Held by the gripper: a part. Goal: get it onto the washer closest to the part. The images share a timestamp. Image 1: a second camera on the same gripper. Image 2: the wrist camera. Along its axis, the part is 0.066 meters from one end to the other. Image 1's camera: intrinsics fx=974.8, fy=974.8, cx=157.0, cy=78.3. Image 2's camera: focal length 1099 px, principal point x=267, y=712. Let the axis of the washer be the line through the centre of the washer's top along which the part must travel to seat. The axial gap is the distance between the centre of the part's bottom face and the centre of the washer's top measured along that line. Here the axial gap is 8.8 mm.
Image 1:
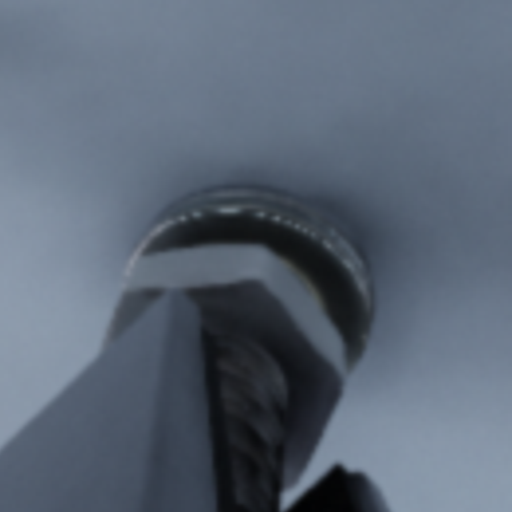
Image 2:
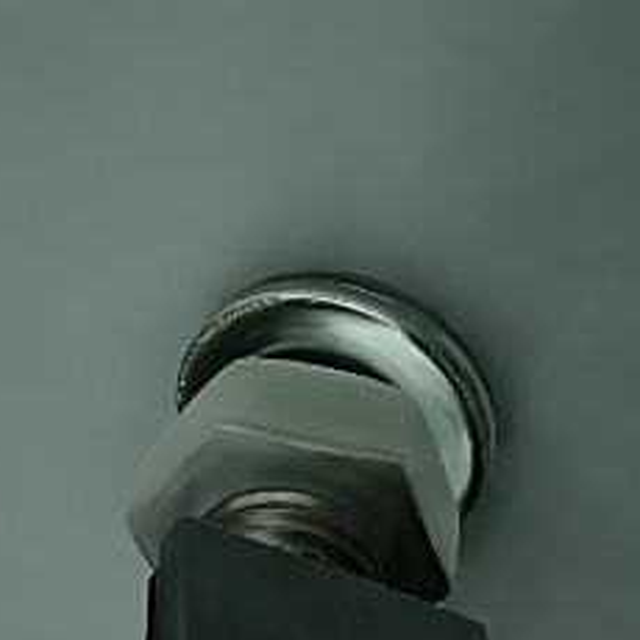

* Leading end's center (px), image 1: x=219, y=345
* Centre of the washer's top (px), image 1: x=242, y=314
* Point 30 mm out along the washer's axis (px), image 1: x=211, y=474
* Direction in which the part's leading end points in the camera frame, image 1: [0.16, -0.24, 0.96]
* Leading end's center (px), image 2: x=305, y=480
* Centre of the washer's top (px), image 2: x=323, y=444
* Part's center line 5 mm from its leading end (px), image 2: x=298, y=513
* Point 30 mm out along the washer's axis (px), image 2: x=226, y=636
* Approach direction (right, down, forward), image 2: [0.34, -0.76, 0.56]
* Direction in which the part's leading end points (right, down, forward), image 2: [0.17, -0.79, 0.58]
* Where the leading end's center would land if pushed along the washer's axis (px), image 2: x=330, y=429
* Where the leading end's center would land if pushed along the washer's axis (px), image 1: x=228, y=306

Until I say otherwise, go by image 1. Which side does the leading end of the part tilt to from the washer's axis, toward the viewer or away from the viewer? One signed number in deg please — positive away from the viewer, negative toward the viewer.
10.4

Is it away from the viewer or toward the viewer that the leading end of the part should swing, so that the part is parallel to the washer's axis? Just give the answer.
Toward

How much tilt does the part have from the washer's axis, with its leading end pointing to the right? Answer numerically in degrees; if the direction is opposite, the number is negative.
-0.7

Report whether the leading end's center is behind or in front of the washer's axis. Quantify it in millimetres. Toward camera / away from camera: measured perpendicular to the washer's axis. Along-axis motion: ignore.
In front, 0.9 mm

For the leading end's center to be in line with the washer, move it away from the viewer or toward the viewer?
Away
